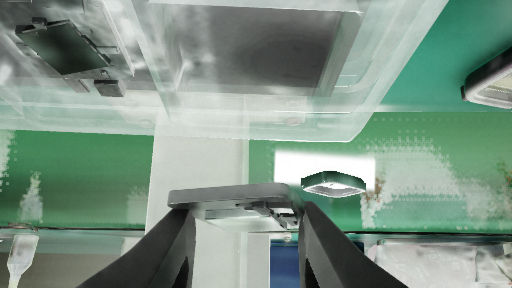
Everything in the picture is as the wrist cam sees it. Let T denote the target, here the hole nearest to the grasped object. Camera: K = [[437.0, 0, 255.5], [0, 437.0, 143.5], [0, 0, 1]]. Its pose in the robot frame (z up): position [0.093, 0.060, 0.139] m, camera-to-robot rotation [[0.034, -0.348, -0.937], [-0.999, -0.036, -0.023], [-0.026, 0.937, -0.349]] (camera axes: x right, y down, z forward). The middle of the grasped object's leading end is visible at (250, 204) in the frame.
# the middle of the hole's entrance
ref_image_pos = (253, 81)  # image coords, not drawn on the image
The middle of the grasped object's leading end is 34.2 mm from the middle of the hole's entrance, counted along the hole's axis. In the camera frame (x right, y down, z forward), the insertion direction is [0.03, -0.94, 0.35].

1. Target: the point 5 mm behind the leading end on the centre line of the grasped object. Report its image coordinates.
(249, 223)
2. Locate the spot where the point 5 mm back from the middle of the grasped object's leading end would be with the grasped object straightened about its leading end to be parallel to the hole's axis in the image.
(249, 223)
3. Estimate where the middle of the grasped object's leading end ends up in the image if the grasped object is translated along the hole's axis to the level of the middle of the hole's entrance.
(253, 86)
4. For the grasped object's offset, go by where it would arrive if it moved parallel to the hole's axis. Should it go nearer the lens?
Yes
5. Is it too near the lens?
No
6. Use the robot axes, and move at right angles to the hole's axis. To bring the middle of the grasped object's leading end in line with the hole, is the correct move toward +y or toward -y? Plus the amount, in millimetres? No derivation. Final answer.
0 mm
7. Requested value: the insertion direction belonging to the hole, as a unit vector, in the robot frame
[0.00, 0.00, -1.00]
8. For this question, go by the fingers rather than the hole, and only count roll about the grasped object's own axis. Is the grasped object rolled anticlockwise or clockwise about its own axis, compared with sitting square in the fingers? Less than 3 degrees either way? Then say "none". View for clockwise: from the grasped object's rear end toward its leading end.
Anticlockwise
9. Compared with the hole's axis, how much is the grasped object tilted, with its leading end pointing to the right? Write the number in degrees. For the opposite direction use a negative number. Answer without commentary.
-1
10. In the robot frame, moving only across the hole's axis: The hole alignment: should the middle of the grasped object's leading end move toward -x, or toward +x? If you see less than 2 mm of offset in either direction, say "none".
+x
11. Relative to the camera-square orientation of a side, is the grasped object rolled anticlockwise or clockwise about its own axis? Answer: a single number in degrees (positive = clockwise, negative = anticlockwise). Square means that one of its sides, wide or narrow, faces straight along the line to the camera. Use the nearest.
-20
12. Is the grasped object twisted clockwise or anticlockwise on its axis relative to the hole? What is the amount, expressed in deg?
21 degrees anticlockwise
